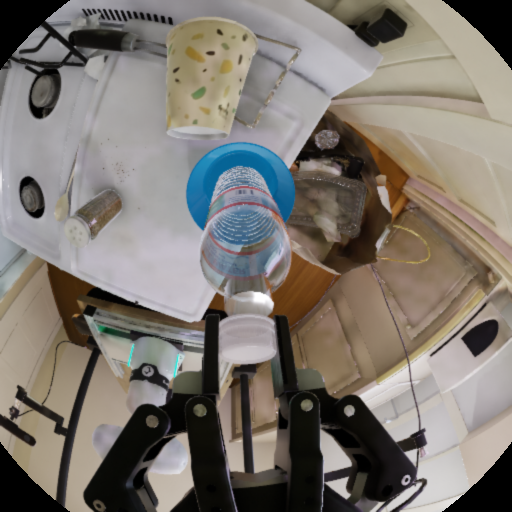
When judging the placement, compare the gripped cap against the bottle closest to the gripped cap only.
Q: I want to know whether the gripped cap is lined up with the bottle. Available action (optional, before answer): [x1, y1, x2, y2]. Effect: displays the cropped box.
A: [190, 270, 310, 390]
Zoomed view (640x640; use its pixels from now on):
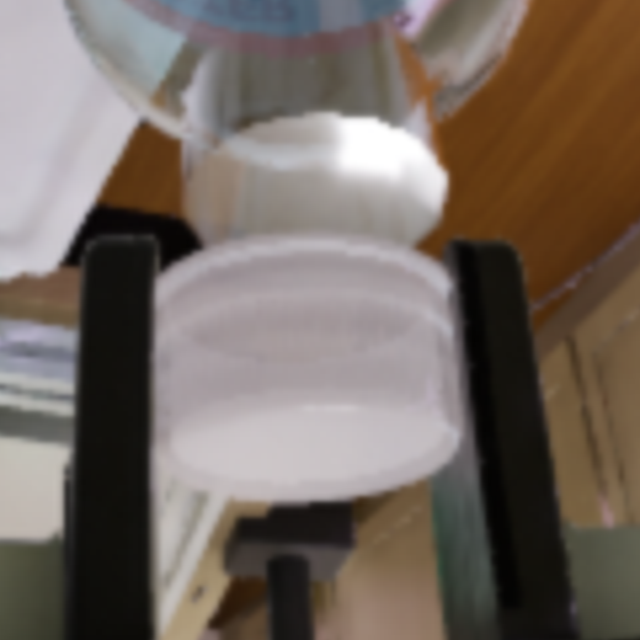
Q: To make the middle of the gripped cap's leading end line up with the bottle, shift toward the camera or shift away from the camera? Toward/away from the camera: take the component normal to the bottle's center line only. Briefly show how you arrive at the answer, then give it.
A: Leading end at (299, 308), bottle at (315, 208)
Gap along the axis ≈ 7.7 mm
Pushed straight on, it lands at (296, 245)
Its miss has a component of 35.8 px away from the camera
Scale that way ≈ 6.79 px/mm
Offset = 35.8 / 6.79 = 5.3 mm
Answer: Toward
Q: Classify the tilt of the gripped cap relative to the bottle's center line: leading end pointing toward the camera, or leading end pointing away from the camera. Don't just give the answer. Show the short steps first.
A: Leading end at (299, 308)
10 mm back along its center line: (306, 408)
If it were straight, that would be at (304, 400)
The difference has a component of 9.7 px away from the camera
At about 5.89 px/mm, that's 9.7 / 5.89 = 1.6 mm
Its tail end leans asin(1.6 / 10) = 9° that way, so its leading end points toward the camera
Answer: Toward
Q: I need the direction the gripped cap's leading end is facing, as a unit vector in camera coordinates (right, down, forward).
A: [-0.08, -0.70, 0.71]
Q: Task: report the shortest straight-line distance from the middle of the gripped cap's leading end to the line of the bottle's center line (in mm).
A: 5.6 mm
